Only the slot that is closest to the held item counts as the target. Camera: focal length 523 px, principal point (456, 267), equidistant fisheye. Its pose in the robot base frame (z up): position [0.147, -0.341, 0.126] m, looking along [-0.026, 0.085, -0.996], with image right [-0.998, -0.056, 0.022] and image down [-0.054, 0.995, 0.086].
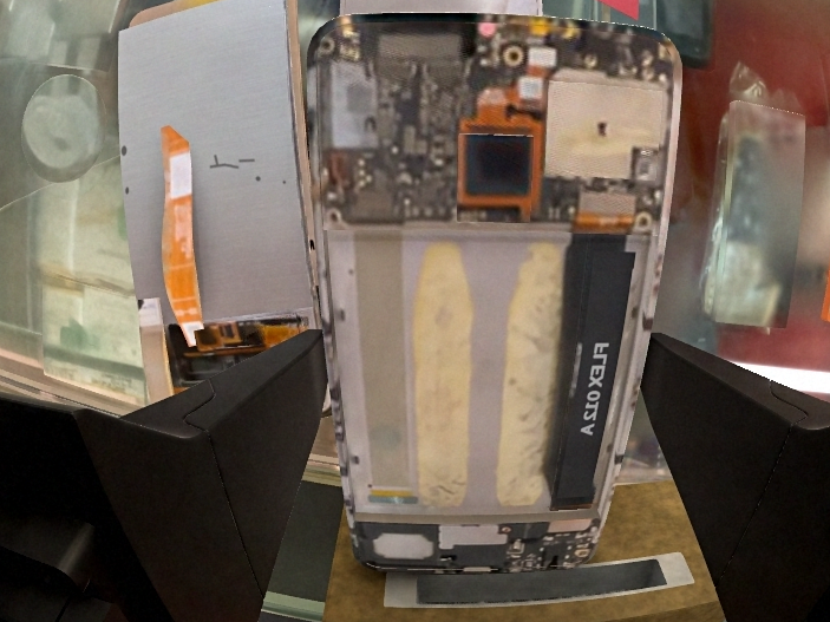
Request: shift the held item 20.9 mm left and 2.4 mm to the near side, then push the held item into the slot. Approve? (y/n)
No. That move goes the wrong way. Shift the held item 20.9 mm right and 2.4 mm to the near side. Then slide it straight in.
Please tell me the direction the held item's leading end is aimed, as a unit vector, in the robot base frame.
[-0.04, 0.96, -0.26]
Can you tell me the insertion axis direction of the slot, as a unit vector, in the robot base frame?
[-0.04, 0.96, -0.26]
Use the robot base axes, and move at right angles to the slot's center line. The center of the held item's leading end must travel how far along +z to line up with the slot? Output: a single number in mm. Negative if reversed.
6.4
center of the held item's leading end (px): (474, 565)
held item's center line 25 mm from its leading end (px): (477, 509)
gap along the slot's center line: 2.3 mm
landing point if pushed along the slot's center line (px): (474, 570)
